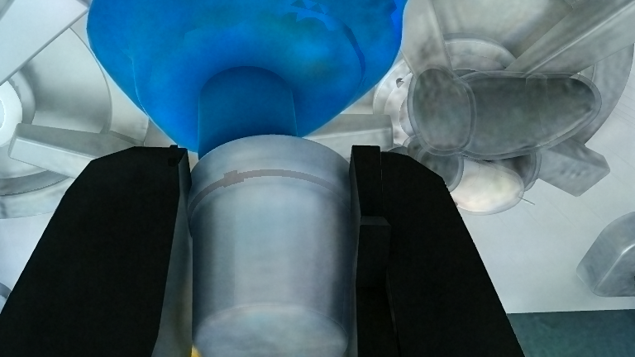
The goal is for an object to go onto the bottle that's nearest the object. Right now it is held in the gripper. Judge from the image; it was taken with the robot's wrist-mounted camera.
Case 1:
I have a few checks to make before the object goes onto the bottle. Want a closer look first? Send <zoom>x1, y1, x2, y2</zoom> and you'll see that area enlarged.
<zoom>130, 17, 470, 357</zoom>
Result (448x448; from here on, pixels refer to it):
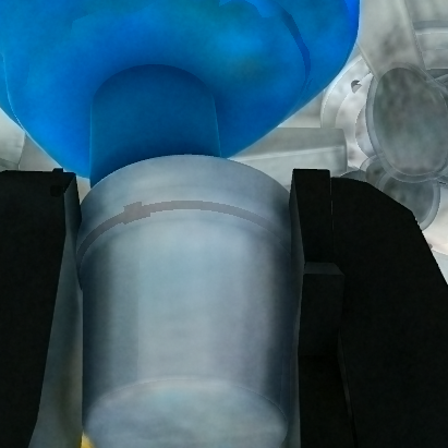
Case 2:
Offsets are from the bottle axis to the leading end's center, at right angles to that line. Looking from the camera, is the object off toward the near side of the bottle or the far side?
Near side
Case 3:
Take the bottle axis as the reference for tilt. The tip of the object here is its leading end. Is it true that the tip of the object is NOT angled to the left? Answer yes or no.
yes
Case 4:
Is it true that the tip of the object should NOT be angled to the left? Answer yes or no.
no
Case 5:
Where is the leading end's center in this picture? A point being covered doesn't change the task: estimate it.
(191, 231)
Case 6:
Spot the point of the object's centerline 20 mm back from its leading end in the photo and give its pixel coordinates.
(186, 396)
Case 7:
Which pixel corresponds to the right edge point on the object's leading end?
(305, 231)
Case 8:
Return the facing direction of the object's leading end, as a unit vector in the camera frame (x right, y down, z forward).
[-0.02, -0.76, 0.65]
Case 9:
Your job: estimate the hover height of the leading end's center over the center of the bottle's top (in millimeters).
8.5 mm
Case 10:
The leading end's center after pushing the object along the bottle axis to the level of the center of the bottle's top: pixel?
(186, 174)
